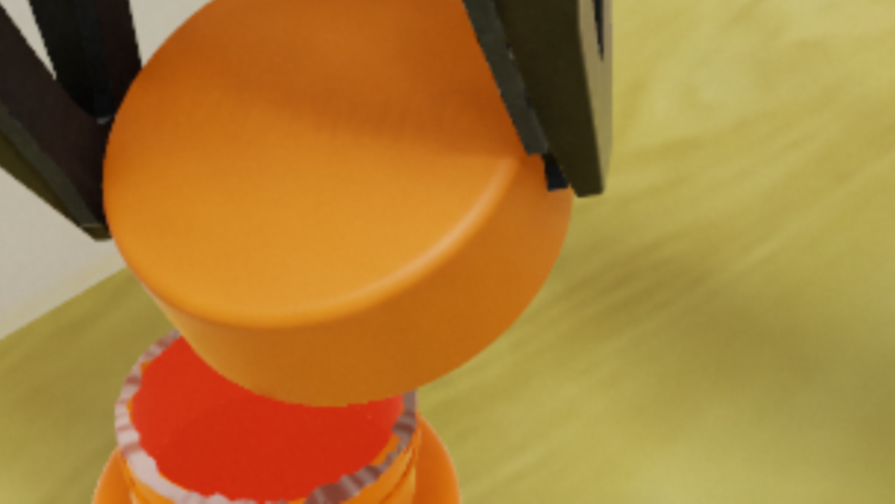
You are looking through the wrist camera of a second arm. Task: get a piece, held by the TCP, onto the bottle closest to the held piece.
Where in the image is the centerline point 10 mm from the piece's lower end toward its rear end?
[334, 161]
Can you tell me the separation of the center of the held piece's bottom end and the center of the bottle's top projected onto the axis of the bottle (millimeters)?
36.3
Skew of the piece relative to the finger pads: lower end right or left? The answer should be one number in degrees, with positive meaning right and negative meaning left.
-1
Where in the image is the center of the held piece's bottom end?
[361, 208]
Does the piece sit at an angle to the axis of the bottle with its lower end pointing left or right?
right
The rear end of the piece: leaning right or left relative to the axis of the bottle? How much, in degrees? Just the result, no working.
18° left
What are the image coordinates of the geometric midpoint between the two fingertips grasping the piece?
[345, 186]
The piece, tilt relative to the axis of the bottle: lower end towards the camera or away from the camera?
away
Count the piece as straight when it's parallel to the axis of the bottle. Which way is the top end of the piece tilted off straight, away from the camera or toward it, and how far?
Toward the camera, 17 degrees
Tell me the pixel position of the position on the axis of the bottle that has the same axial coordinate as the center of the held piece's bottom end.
[248, 178]
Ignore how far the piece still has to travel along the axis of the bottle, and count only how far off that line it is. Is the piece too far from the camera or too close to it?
Too close to the camera, by 7.4 mm.
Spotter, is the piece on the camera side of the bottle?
Yes
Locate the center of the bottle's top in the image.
[267, 397]
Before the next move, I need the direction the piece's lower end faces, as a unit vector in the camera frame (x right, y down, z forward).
[0.32, 0.59, 0.74]
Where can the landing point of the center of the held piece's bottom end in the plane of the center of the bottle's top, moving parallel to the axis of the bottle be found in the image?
[371, 431]
